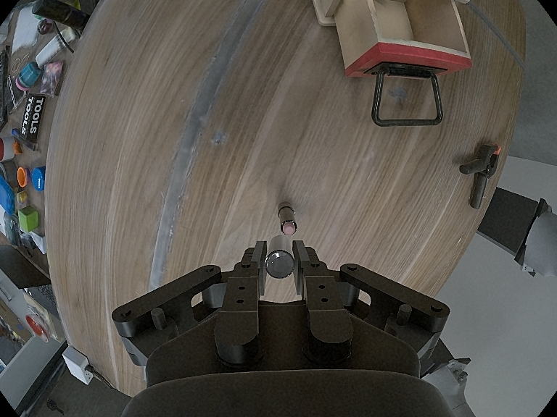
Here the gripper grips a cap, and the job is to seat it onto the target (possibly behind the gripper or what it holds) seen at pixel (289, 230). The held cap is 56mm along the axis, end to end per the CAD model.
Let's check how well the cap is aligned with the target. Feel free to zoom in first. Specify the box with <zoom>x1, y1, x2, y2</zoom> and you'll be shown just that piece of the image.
<zoom>230, 200, 330, 300</zoom>
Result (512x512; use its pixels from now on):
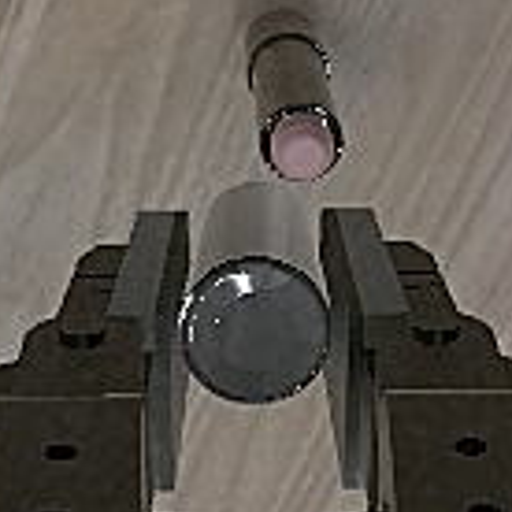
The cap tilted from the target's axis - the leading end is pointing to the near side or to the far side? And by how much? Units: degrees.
far side, 15 degrees
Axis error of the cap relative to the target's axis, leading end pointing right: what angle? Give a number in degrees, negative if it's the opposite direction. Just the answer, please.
0
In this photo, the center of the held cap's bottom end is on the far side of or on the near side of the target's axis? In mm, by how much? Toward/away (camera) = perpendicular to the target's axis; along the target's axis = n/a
far side, 2.2 mm
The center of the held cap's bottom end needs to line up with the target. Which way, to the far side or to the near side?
near side
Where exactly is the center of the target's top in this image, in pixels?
[304, 157]
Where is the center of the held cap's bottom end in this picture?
[256, 237]
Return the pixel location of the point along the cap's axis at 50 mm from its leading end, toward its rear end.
[255, 319]
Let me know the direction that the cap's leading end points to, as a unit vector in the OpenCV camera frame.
[0.01, -0.04, 1.00]
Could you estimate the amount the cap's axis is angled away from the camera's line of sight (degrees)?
12 degrees
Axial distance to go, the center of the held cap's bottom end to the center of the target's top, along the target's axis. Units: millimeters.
25.2 mm
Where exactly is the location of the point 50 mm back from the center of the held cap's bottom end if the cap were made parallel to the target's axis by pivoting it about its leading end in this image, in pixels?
[270, 415]
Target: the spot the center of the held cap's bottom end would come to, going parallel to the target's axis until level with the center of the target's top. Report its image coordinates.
[252, 175]
